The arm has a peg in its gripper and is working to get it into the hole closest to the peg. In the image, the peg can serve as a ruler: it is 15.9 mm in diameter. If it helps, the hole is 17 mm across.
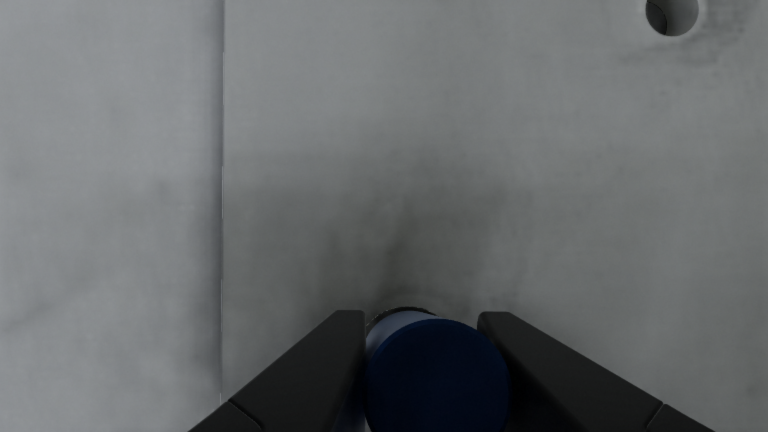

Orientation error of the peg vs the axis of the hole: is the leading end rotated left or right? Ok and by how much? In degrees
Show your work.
Leading end at [409, 359]
30 mm back along its center line: [423, 377]
If it were straight, that would be at [427, 406]
The difference has a component of 3.8 px left
At about 7.79 px/mm, that's 3.8 / 7.79 = 0.5 mm
Its back end leans asin(0.5 / 30) = 1° that way, so its leading end points right
Answer: right, 1°

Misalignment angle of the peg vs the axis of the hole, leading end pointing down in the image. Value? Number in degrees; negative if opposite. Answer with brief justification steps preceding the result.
Leading end at [409, 359]
30 mm back along its center line: [423, 377]
If it were straight, that would be at [427, 406]
The difference has a component of 29.2 px up in the image
At about 7.76 px/mm, that's 29.2 / 7.76 = 3.8 mm
Its back end leans asin(3.8 / 30) = 7° that way, so its leading end points down in the image
Answer: 7

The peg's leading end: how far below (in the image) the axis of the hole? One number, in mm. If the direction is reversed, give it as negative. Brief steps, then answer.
Leading end at [409, 359], hole at [407, 358]
Gap along the axis ≈ 2.0 mm
Pushed straight in, it lands at [408, 356]
Its miss has a component of 1.3 px up in the image
Scale that way ≈ 5.96 px/mm
Offset = 1.3 / 5.96 = 0.2 mm
Answer: -0.2

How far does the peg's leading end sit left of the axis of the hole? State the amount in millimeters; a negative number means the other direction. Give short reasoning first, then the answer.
Leading end at [409, 359], hole at [407, 358]
Gap along the axis ≈ 2.0 mm
Pushed straight in, it lands at [408, 356]
Its miss has a component of 1.7 px right
Scale that way ≈ 5.98 px/mm
Offset = 1.7 / 5.98 = 0.3 mm
Answer: -0.3

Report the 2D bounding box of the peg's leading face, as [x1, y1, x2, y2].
[361, 310, 457, 408]

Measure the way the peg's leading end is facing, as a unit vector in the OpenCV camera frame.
[-0.03, 0.10, 0.99]

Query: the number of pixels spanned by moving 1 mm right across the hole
6.0
